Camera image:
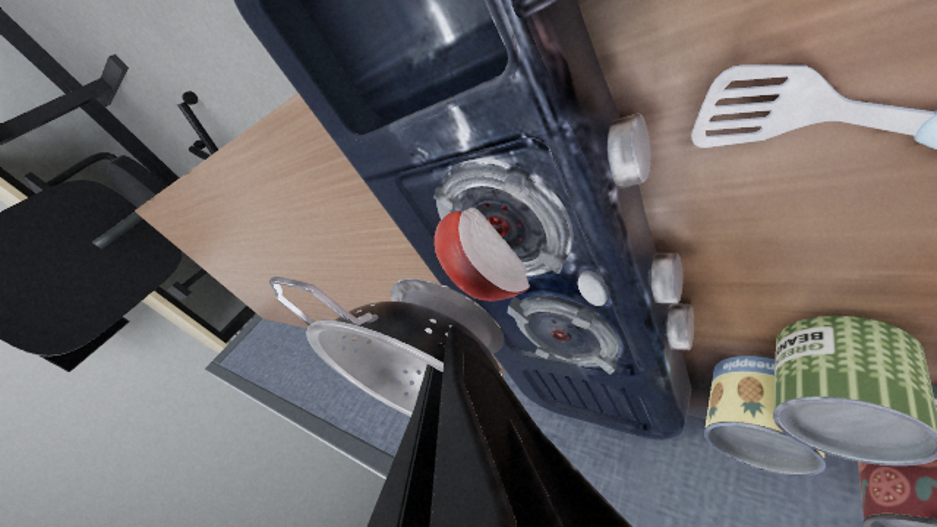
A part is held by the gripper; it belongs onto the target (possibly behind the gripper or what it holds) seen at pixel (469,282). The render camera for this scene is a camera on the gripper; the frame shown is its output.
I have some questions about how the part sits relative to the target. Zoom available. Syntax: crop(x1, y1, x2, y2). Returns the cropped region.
crop(340, 260, 530, 450)
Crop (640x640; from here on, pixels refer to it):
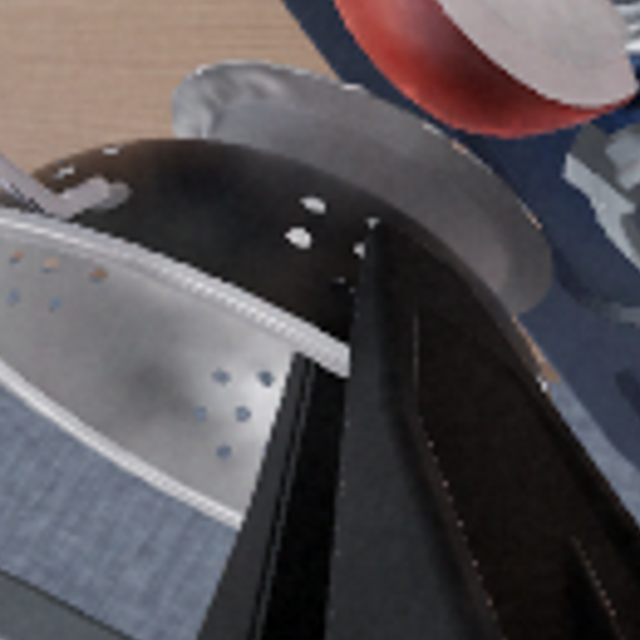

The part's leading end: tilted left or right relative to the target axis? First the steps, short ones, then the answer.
Leading end at (358, 196)
30 mm back along its center line: (261, 383)
If it were straight, that would be at (246, 376)
The difference has a component of 17.2 px right
At about 7.62 px/mm, that's 17.2 / 7.62 = 2.3 mm
Its rear end leans asin(2.3 / 30) = 4° that way, so its leading end points left
=> Left

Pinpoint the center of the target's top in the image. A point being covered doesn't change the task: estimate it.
(435, 73)

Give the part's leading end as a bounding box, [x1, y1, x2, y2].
[173, 58, 554, 312]

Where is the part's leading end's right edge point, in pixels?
(541, 296)

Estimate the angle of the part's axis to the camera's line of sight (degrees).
65

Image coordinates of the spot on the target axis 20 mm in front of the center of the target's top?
(373, 173)

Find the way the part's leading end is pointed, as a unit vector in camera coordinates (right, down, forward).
[0.39, -0.74, 0.55]

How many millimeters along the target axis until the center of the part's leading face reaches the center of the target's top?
25.4 mm

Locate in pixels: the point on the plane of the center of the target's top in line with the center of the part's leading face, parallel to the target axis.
(439, 66)
